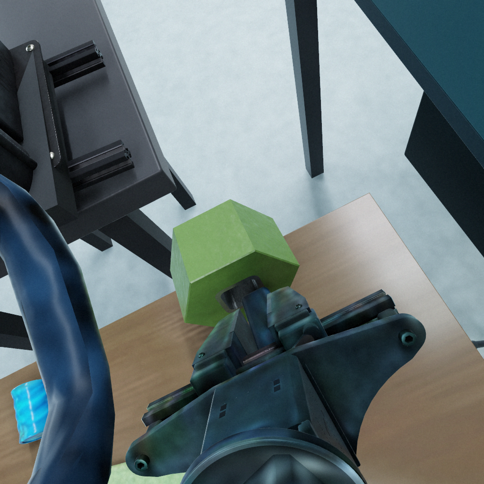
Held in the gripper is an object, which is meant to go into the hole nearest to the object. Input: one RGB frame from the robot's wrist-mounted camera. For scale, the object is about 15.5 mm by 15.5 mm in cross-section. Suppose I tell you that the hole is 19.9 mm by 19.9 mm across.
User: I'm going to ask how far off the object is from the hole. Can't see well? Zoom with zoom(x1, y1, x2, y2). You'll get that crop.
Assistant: zoom(190, 250, 290, 350)
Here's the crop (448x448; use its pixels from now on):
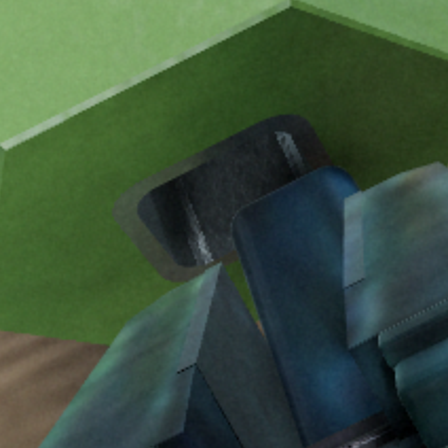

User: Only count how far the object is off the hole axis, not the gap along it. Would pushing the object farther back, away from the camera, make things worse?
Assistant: Yes

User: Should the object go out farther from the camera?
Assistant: No

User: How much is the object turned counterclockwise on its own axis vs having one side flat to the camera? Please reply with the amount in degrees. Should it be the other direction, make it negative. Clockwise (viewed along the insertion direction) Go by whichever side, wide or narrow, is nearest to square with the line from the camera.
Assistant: 9.5

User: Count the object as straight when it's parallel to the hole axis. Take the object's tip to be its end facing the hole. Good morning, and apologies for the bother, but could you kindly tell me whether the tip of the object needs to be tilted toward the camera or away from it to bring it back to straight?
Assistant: Toward

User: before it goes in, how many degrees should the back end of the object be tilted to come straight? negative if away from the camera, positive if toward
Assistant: -6.3°

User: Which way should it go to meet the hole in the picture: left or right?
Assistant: Left

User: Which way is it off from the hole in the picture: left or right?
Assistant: Right

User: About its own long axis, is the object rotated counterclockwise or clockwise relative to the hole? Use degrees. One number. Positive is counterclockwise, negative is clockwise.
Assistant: 3.4

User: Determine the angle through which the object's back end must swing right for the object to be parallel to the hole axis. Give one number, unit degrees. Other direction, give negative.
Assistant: 2.8

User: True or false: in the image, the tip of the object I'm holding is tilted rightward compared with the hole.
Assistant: True
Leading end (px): (301, 211)
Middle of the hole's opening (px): (233, 201)
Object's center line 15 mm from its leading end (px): (340, 314)
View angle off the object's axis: 53.1 degrees
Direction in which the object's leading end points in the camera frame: [-0.26, -0.65, 0.71]
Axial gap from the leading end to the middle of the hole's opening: 3.2 mm
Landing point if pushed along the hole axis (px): (292, 189)
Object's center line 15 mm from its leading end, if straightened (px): (349, 319)
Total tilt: 6.9 degrees
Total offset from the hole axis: 7.4 mm
